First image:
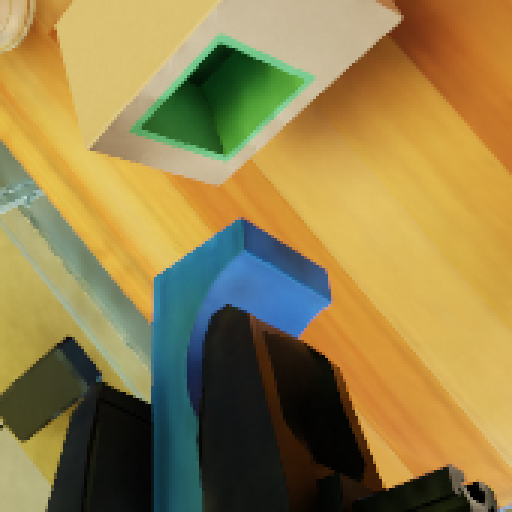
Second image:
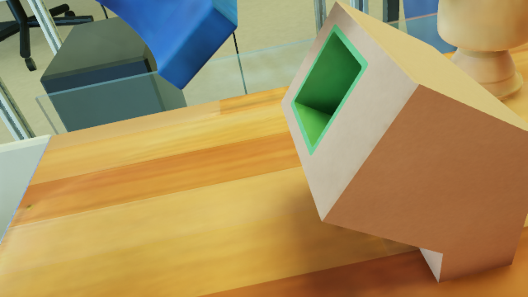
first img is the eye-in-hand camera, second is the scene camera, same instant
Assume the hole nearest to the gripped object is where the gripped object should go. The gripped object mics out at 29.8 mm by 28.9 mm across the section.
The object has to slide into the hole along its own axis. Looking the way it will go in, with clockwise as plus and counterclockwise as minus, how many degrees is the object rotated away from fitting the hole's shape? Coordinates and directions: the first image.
+4°

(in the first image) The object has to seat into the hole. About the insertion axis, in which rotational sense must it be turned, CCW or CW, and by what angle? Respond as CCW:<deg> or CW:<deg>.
CCW:4

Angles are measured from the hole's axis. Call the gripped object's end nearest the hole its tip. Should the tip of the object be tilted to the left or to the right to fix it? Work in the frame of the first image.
The tip should be tilted to the left.

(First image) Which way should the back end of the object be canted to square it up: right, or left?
It should be canted right.

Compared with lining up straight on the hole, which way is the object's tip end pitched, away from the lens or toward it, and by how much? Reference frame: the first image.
Away from the lens, 12°

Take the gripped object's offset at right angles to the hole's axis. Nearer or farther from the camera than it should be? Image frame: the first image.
farther

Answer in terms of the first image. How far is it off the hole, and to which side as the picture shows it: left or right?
10.5 mm to the left

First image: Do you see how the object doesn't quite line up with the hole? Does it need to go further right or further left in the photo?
It needs to go further right.

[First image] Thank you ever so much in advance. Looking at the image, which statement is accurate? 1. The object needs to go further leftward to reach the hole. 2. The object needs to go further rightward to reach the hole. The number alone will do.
2
